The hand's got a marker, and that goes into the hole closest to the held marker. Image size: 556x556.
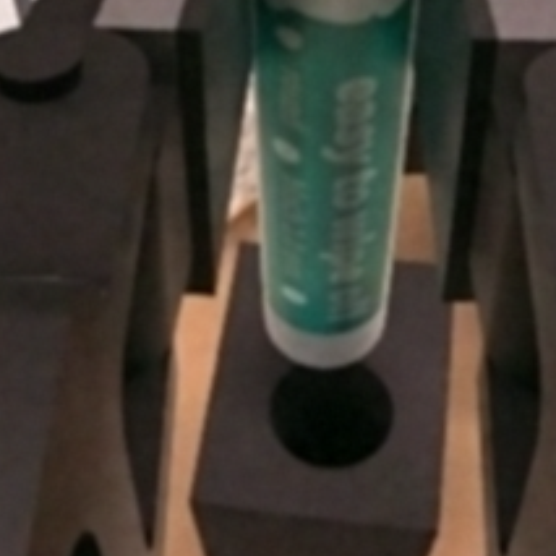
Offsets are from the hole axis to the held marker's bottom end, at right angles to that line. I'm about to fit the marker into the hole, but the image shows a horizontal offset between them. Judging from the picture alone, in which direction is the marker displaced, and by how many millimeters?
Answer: Left, 1.8 mm.

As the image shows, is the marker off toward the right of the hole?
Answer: No

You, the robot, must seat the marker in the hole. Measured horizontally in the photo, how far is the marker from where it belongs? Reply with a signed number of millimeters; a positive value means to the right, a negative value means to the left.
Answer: -1.8 mm

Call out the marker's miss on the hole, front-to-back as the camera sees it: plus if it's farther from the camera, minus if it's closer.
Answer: +9.3 mm

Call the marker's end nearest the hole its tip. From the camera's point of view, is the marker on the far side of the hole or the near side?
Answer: The far side

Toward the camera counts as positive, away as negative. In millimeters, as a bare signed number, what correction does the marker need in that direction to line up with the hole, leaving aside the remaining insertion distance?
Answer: 9.3
